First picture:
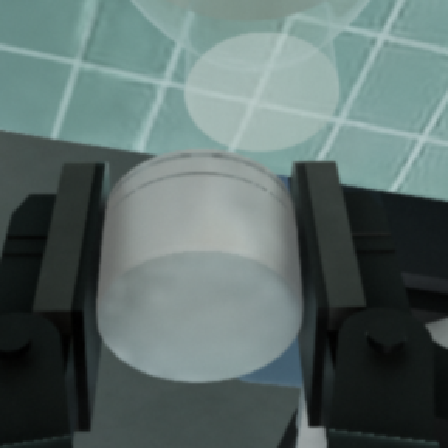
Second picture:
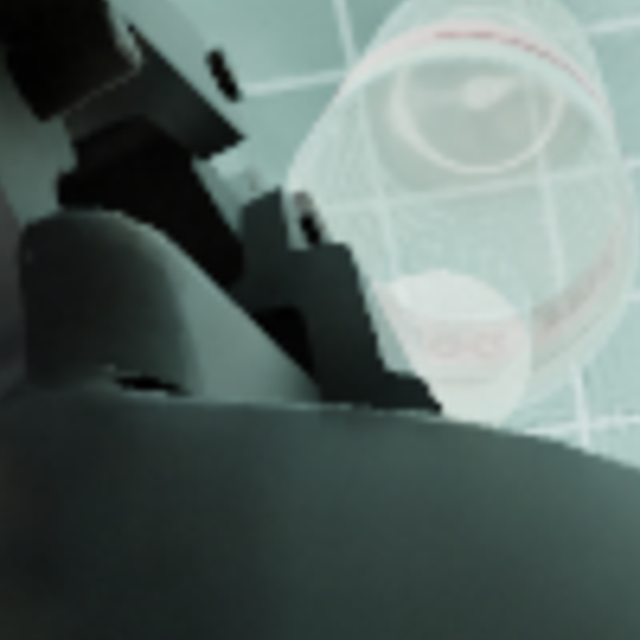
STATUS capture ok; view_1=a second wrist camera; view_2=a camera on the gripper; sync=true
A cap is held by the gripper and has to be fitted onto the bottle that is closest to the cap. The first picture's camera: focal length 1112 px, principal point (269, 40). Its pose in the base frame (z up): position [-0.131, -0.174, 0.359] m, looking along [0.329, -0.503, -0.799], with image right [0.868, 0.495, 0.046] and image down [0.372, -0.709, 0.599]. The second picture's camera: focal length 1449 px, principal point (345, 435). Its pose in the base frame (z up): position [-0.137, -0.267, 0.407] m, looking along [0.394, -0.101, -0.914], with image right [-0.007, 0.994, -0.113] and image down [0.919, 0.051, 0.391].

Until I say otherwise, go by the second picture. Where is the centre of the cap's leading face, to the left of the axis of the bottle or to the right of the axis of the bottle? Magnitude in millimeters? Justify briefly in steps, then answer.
Leading end at (311, 373), bottle at (437, 360)
Gap along the axis ≈ 16.7 mm
Pushed straight on, it lands at (327, 331)
Its miss has a component of 113.6 px left
Scale that way ≈ 7.11 px/mm
Offset = 113.6 / 7.11 = 16.0 mm
Answer: 16.0 mm left
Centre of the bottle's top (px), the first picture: (262, 94)
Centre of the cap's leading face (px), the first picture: (200, 218)
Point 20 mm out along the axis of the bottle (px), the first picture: (267, 177)
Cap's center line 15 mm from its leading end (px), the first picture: (200, 290)
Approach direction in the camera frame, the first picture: [-0.05, -0.60, 0.80]
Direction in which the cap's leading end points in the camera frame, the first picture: [-0.05, -0.60, 0.80]
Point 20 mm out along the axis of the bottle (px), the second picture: (428, 414)
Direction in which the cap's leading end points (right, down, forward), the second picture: [0.12, -0.39, 0.91]
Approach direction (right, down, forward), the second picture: [0.11, -0.39, 0.91]
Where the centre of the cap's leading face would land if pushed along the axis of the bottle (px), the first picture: (200, 148)
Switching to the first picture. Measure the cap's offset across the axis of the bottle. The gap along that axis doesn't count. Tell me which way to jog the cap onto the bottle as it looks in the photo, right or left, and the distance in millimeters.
Right, 10.8 millimeters
